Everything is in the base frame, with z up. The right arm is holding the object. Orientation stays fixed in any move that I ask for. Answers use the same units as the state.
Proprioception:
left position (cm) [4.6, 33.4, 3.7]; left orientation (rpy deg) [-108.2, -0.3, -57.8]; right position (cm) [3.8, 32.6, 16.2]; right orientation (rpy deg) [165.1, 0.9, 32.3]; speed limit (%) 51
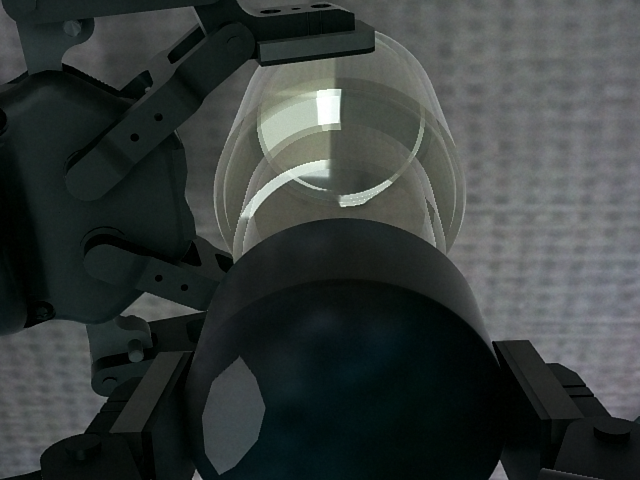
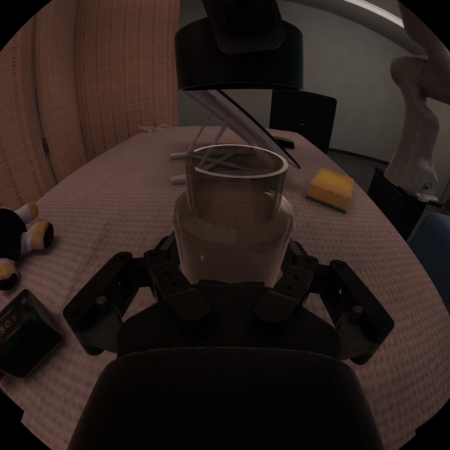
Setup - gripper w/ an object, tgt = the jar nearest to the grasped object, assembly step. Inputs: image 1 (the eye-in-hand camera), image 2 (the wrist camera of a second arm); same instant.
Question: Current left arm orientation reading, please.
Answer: [-108.2, -0.3, -57.8]
